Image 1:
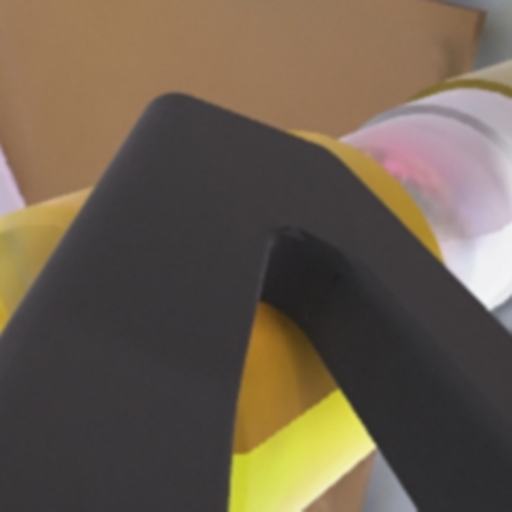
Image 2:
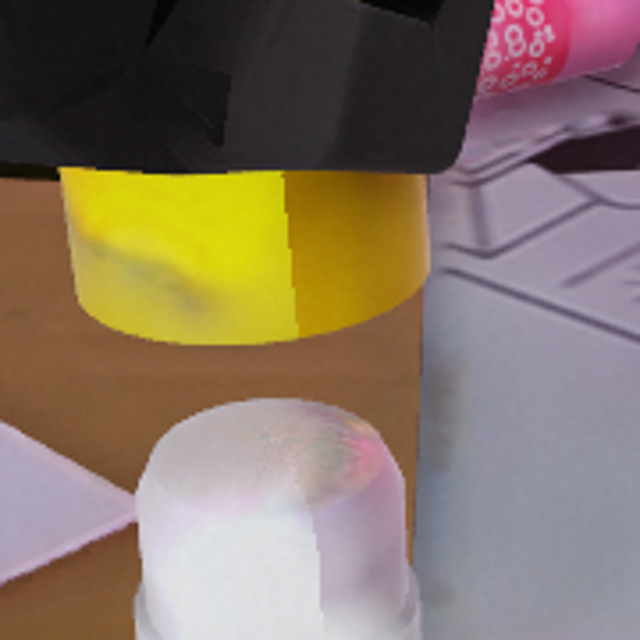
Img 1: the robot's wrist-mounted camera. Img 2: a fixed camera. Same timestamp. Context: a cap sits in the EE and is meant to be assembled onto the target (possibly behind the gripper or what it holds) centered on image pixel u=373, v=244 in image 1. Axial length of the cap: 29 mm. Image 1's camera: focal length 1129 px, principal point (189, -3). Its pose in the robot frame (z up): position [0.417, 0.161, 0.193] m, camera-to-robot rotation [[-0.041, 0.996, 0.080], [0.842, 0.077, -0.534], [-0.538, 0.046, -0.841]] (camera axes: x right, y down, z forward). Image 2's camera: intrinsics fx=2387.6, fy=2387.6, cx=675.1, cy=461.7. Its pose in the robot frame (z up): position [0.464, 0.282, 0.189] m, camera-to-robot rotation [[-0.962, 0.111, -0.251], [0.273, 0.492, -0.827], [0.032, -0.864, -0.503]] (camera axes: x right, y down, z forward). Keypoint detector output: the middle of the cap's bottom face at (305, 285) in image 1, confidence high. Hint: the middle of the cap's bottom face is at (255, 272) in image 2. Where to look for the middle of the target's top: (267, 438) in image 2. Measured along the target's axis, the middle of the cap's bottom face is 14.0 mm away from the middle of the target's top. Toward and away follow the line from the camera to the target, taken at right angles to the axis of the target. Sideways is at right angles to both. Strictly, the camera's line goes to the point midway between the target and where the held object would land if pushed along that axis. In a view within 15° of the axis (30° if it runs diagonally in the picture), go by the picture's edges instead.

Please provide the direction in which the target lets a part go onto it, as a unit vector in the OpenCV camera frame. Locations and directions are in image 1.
[0.54, -0.05, 0.84]

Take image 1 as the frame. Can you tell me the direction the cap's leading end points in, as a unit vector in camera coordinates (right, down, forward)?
[0.59, -0.07, 0.80]

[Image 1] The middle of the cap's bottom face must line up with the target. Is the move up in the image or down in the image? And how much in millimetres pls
0 mm

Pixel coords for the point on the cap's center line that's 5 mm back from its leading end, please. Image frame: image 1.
(272, 302)

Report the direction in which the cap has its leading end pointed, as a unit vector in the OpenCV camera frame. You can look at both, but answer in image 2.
[0.02, 0.89, 0.46]

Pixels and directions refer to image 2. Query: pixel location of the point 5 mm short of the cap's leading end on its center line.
(248, 209)

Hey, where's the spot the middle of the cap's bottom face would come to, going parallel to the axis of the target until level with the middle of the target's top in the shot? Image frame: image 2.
(265, 438)

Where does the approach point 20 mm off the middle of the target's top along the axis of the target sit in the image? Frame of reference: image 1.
(270, 303)

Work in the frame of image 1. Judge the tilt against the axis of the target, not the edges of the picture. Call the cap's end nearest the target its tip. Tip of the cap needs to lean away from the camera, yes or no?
Yes

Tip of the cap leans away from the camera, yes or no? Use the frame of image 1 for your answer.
No

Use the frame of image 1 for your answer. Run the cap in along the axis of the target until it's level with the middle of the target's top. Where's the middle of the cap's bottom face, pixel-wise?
(373, 245)

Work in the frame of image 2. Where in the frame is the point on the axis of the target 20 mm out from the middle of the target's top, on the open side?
(252, 198)

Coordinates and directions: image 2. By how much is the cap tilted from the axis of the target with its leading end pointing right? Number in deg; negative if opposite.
2

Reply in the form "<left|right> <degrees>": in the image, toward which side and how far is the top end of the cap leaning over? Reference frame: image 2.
left 2
